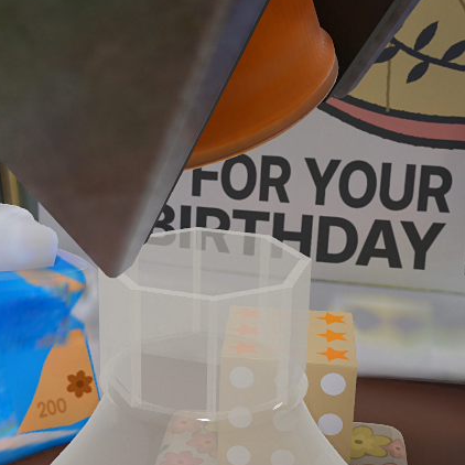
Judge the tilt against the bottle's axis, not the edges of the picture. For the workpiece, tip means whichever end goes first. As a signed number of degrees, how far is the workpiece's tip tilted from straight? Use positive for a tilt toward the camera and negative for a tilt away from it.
-14°

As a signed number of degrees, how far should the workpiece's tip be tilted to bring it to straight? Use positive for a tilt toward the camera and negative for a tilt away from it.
+14°

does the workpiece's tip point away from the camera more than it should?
yes

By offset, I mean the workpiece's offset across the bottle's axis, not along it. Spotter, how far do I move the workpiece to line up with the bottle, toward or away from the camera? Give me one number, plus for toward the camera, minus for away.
-1.0 mm

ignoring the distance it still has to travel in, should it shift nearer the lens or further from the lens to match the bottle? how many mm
further from the lens, 1.0 mm

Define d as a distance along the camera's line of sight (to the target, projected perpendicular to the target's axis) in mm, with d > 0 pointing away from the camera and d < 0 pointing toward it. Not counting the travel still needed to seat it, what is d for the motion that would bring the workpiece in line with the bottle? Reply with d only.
1.0

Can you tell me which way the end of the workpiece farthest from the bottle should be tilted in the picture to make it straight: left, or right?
Right

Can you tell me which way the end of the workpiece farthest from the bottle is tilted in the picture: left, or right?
Left
